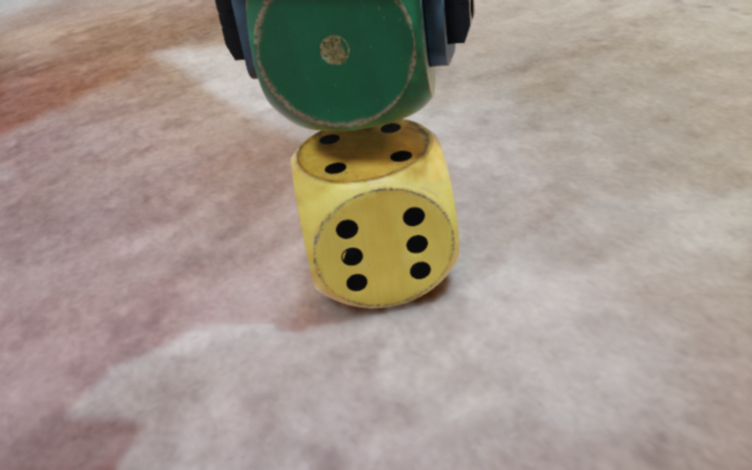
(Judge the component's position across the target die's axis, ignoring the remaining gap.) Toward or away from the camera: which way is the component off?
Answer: Away from the camera
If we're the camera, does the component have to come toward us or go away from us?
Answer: toward us
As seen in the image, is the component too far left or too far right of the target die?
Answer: Too far right
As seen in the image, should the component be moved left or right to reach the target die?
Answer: Left
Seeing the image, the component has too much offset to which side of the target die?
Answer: The right
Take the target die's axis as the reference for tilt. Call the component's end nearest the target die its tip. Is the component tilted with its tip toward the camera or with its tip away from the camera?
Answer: It's tilted 5.4° with its tip toward the camera.
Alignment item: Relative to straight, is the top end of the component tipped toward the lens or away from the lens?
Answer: The top end is tipped 5.4° away from the lens.
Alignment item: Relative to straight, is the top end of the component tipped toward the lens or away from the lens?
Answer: The top end is tipped 5.4° away from the lens.
